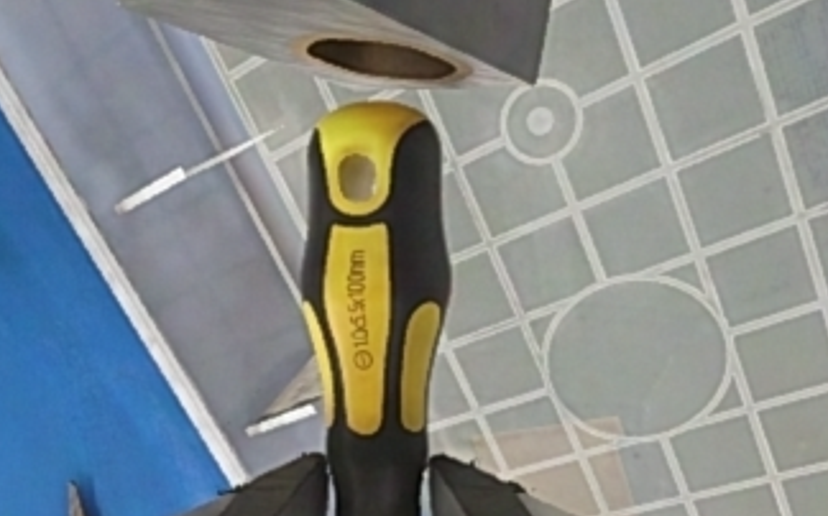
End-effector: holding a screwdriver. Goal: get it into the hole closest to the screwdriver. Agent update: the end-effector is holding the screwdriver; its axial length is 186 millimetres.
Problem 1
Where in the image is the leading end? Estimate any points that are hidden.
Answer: (374, 102)

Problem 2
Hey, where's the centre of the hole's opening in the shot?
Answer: (380, 60)

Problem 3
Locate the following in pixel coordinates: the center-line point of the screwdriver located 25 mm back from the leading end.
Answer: (375, 248)

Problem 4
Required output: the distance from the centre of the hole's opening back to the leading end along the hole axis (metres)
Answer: 0.0069 m

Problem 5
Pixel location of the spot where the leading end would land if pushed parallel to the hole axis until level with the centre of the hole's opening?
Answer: (380, 60)

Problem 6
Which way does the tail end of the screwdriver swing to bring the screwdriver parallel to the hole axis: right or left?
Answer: Left
